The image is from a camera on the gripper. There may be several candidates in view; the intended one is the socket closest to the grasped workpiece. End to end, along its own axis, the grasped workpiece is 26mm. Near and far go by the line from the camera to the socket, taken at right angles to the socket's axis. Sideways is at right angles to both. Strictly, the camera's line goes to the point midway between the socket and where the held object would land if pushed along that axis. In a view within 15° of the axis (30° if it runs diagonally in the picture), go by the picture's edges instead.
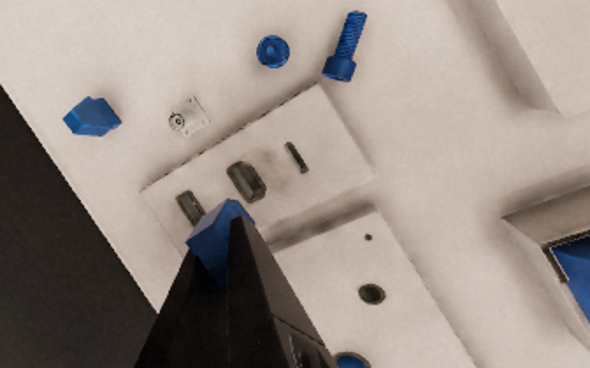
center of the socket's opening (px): (247, 181)
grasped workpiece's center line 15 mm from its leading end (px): (228, 239)
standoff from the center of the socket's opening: 31.3 mm
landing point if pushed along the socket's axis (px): (252, 184)
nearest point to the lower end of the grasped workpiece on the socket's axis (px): (232, 213)
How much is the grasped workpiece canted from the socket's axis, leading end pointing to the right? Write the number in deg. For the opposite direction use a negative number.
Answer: 0.9
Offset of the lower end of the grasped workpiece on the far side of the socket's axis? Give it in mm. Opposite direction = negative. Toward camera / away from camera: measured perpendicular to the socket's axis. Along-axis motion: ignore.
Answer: 0.3
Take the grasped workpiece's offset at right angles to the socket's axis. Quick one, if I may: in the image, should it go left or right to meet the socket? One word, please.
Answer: left
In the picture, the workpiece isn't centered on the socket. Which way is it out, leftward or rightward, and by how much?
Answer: Rightward, 2.7 mm
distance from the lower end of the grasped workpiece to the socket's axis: 2.7 mm
